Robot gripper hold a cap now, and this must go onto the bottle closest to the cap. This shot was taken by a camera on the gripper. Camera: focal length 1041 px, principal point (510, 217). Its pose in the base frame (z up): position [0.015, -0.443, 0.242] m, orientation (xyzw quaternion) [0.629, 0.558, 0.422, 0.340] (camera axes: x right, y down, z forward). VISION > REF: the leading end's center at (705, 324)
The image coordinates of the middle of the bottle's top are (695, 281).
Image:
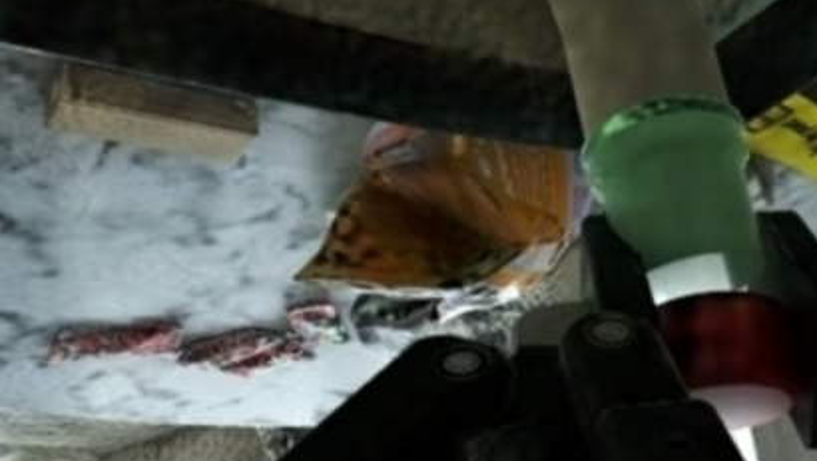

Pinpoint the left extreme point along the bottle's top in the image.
(625, 297)

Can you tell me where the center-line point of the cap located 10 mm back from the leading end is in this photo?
(715, 388)

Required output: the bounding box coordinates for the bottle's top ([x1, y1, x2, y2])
[625, 251, 767, 307]

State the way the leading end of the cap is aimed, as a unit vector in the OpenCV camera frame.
[-0.05, -0.87, 0.50]

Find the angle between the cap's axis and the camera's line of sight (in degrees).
67

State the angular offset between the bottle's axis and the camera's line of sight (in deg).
71

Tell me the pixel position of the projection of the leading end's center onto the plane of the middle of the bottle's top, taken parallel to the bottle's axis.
(695, 282)

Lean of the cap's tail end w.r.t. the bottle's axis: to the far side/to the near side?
near side

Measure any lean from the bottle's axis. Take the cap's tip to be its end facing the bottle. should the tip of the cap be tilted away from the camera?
no

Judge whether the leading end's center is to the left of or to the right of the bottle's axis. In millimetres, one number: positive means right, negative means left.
-0.1

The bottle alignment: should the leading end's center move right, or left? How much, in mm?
0.1 mm right

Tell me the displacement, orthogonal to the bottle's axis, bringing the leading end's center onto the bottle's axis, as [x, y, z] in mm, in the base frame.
[-0.4, 0.0, 0.0]

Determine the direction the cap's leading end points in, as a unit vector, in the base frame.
[0.09, 0.10, -0.99]
